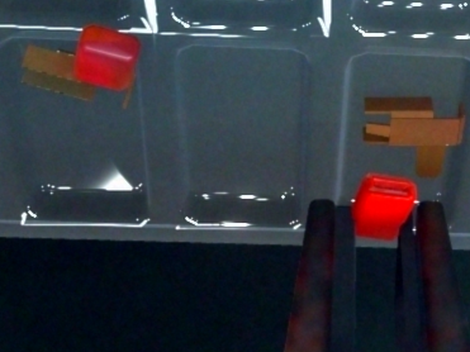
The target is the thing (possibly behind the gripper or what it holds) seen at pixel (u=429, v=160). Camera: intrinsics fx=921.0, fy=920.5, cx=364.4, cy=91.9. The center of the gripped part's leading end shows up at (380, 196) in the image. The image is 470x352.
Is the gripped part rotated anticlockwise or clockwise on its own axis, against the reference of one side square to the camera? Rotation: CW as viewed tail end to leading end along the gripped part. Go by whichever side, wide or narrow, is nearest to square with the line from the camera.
Clockwise
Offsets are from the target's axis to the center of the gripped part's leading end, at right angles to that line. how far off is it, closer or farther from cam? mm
closer, 3.0 mm
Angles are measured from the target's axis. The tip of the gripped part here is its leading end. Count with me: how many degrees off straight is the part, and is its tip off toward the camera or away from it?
10 degrees, toward the camera.
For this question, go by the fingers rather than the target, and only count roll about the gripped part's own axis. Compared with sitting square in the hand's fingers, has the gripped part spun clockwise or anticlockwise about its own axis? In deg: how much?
Clockwise, 13°
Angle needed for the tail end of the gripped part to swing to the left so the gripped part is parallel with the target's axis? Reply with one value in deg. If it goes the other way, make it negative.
-3
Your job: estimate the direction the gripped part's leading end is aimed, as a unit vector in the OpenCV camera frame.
[0.00, -0.74, 0.67]
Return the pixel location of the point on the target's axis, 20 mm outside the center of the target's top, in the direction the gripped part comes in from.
(442, 252)
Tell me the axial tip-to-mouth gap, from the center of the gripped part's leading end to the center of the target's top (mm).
10.2 mm
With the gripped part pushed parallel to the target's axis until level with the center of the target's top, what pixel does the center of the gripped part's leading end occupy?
(377, 151)
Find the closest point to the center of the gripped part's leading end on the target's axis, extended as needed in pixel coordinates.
(436, 204)
